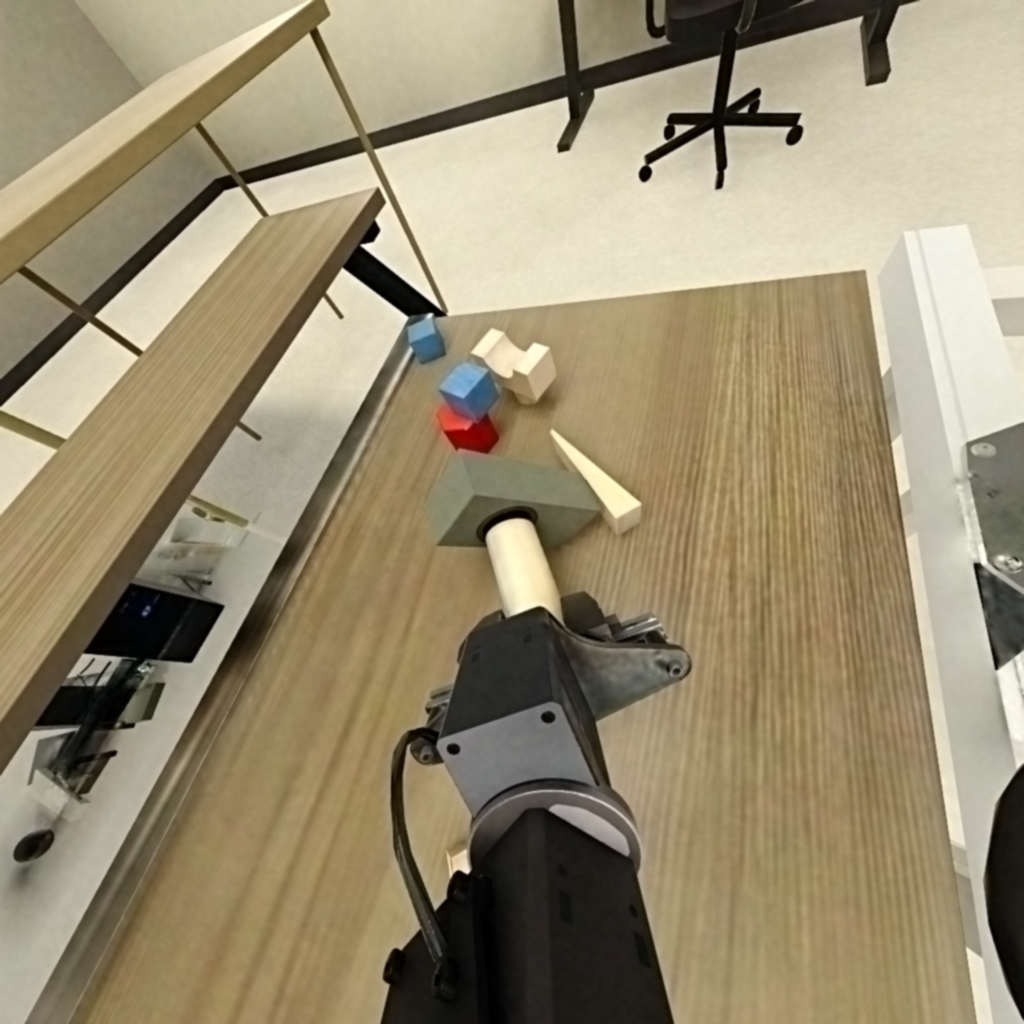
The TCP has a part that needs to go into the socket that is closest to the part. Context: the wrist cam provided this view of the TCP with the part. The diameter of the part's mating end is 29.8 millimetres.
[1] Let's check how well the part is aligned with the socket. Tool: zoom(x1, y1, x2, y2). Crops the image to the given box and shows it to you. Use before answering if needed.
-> zoom(450, 490, 580, 620)
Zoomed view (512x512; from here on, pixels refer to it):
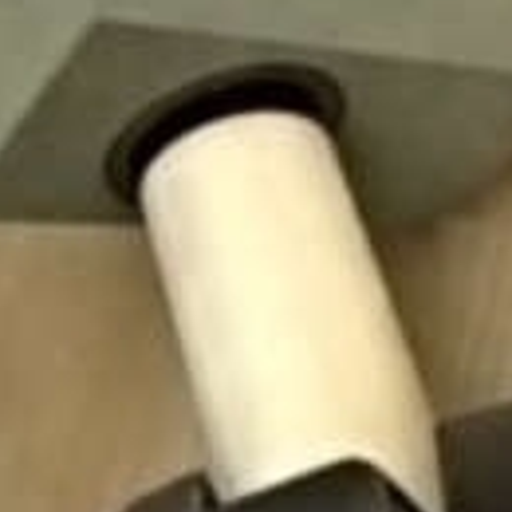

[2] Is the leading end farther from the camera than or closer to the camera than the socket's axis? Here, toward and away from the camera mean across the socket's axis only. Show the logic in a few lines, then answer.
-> Leading end at [235, 167], socket at [227, 141]
Gap along the axis ≈ 2.8 mm
Pushed straight in, it lands at [229, 151]
Its miss has a component of 10.5 px farther from the camera
Scale that way ≈ 3.24 px/mm
Offset = 10.5 / 3.24 = 3.2 mm
Final answer: Farther

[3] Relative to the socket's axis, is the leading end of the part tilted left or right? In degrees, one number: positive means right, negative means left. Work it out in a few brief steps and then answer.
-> Leading end at [235, 167]
30 mm back along its center line: [292, 346]
If it were straight, that would be at [301, 346]
The difference has a component of 8.5 px left
At about 7.23 px/mm, that's 8.5 / 7.23 = 1.2 mm
Its rear end leans asin(1.2 / 30) = 2° that way, so its leading end points right
Final answer: +2

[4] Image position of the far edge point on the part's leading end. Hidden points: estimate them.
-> [251, 212]

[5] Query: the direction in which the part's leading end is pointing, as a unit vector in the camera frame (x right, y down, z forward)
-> [-0.26, -0.80, 0.54]

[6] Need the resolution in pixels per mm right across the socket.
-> 6.7

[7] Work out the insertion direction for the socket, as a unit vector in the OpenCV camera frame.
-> [-0.31, -0.80, 0.51]
